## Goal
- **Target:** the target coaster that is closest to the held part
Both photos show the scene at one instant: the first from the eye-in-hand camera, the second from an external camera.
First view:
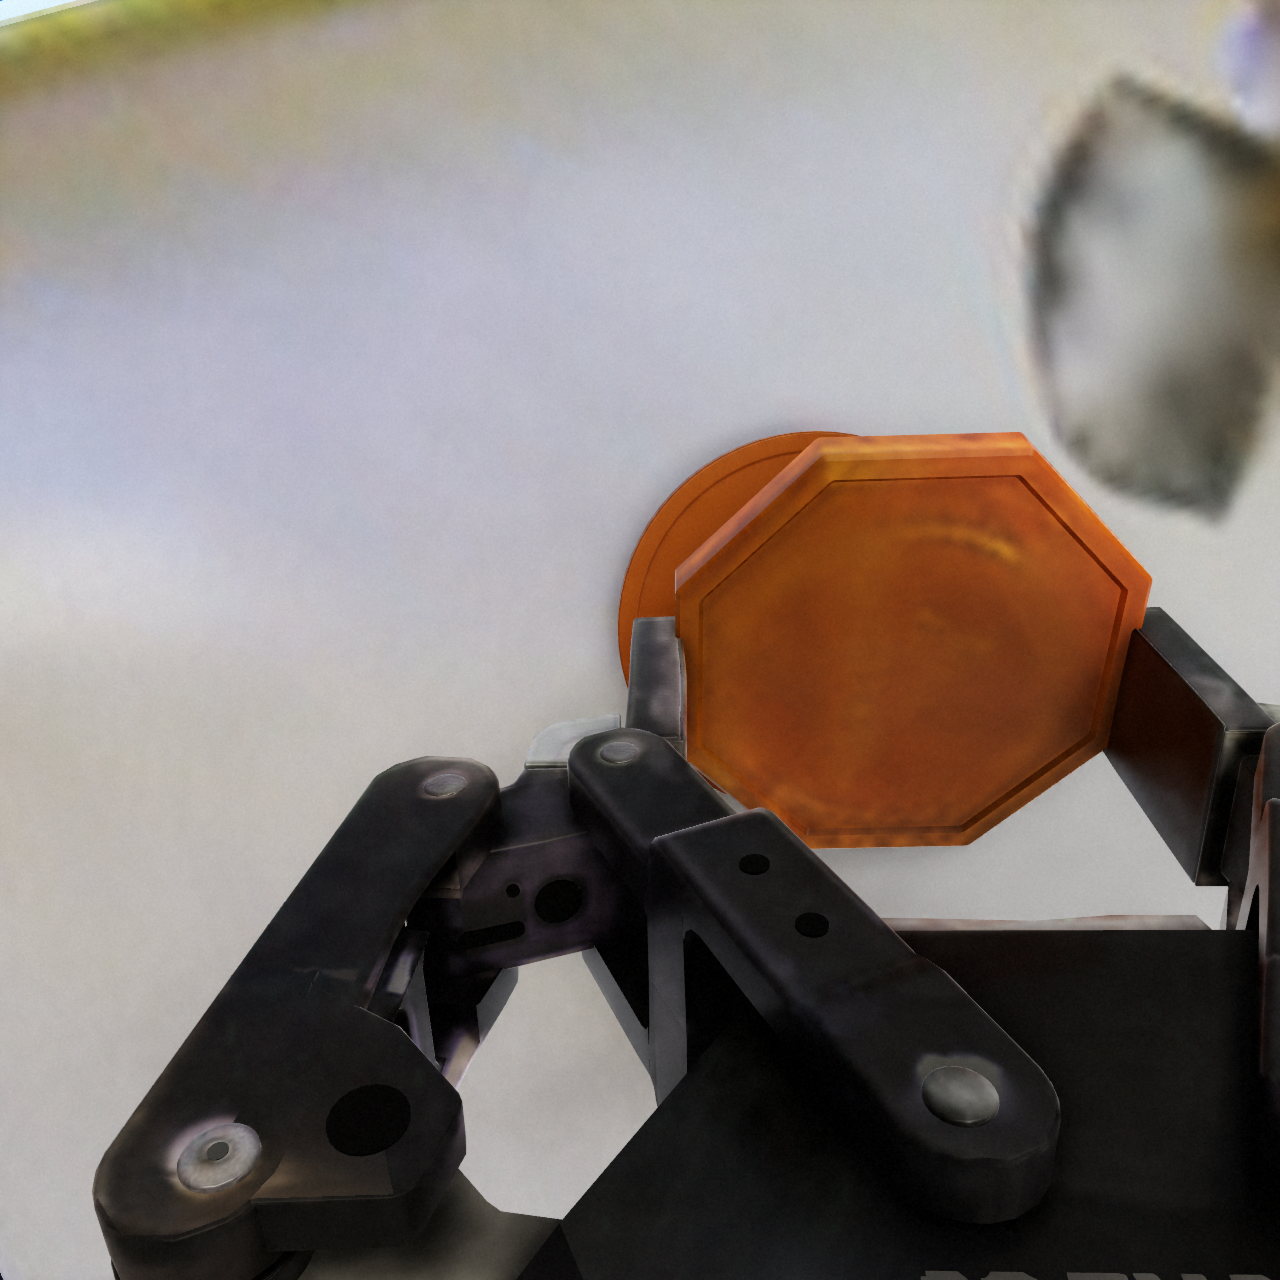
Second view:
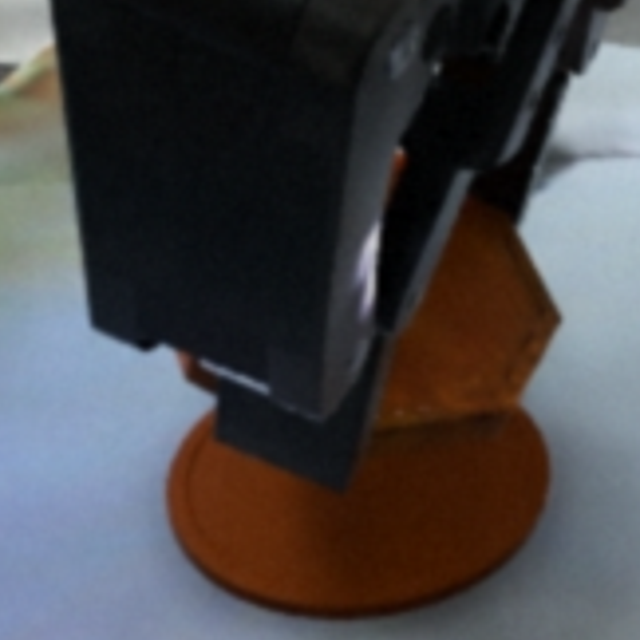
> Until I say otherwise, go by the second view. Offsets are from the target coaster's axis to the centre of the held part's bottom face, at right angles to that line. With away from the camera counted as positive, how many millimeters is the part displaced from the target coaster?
5.8 mm
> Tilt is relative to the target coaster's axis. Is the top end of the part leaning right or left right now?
Right
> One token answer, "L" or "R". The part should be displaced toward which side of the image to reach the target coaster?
R
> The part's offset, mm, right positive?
-1.5 mm
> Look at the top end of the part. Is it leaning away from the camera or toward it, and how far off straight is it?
Toward the camera, 14 degrees
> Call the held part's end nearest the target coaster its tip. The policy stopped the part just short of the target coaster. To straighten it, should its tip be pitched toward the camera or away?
Its tip should be pitched toward the camera.
